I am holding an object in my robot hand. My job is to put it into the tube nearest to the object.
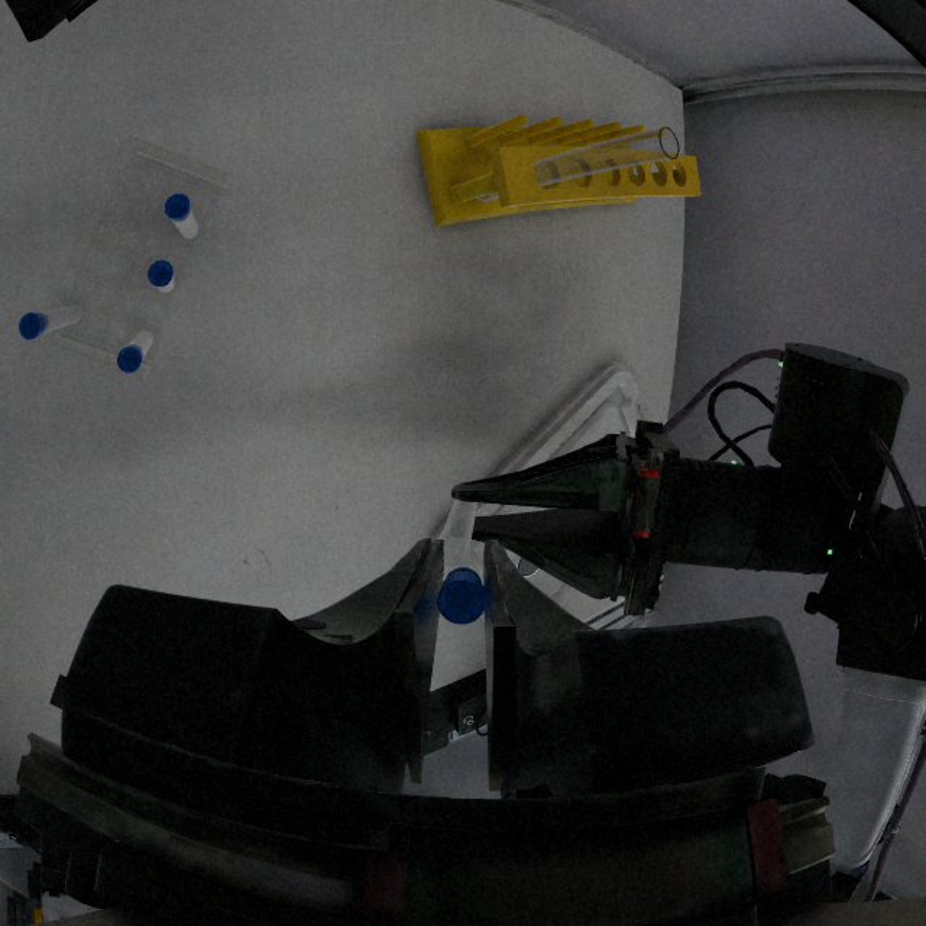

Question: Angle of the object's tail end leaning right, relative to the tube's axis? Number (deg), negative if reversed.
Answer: 1.0

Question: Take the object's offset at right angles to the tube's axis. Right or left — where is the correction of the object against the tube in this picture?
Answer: Left

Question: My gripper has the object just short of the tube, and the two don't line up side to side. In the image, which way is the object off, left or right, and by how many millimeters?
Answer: Right, 5.9 mm

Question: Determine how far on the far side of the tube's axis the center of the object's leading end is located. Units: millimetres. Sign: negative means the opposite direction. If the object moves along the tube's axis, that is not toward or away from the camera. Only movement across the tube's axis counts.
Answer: -4.2

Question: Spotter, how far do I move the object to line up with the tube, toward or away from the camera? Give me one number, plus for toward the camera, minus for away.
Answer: -4.2 mm

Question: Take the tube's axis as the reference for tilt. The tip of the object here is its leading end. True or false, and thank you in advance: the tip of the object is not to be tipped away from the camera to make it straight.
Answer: True

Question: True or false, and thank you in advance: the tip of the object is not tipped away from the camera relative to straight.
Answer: False

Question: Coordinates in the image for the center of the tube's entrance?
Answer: (452, 551)

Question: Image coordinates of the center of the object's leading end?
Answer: (463, 583)

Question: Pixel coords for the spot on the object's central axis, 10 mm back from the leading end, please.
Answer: (462, 594)

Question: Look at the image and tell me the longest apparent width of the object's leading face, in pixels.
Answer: 37

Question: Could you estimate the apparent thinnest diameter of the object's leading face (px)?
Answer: 34

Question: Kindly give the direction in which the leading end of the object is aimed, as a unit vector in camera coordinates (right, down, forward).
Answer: [0.04, -0.06, 1.00]

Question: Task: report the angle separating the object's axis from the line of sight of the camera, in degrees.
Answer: 18.6

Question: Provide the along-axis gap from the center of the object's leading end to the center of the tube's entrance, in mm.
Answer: 31.3

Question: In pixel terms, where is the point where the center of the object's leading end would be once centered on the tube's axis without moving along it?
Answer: (441, 590)

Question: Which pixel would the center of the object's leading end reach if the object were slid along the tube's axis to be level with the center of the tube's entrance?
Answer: (470, 545)

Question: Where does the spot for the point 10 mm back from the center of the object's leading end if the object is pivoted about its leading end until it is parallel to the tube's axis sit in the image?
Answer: (460, 598)

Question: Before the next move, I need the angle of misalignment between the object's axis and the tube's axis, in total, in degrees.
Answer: 8.3
